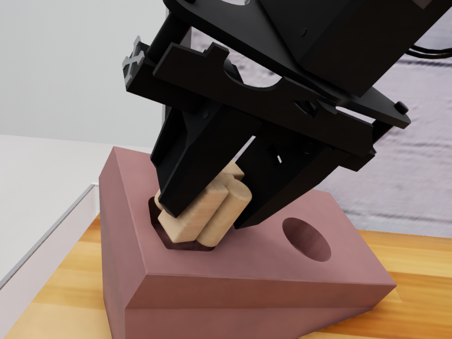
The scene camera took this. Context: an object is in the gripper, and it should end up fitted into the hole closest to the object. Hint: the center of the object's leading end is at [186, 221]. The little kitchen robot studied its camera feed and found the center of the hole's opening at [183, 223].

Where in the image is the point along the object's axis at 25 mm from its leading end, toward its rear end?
[218, 174]

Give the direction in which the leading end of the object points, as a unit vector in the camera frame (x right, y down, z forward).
[-0.52, 0.74, 0.43]

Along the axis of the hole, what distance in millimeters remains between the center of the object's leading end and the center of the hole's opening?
1.9 mm

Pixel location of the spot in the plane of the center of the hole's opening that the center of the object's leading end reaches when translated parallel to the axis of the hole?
[184, 224]
